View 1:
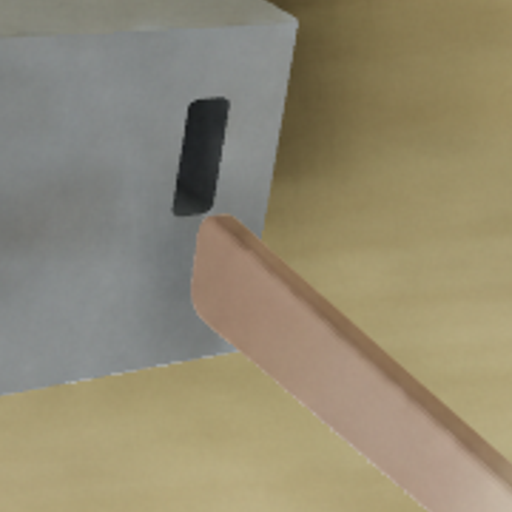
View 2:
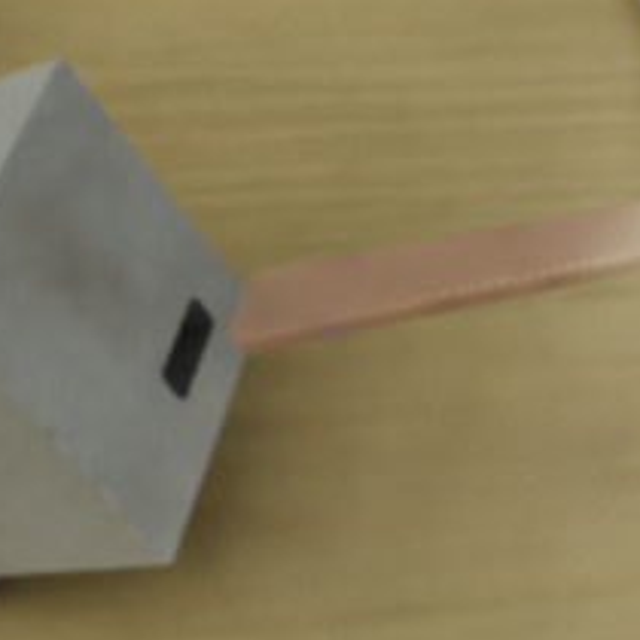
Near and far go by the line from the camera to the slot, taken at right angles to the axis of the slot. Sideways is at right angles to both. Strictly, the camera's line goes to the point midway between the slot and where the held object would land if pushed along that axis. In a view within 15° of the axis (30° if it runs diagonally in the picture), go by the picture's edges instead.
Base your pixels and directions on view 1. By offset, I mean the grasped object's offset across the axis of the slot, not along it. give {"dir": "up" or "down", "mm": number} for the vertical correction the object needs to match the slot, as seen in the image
{"dir": "up", "mm": 8.1}
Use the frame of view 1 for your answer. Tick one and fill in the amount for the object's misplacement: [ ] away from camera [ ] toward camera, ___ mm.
Toward camera, 3.9 mm
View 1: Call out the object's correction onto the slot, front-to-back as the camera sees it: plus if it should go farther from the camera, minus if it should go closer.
+3.9 mm
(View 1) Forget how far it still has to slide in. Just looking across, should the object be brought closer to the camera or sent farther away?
farther away
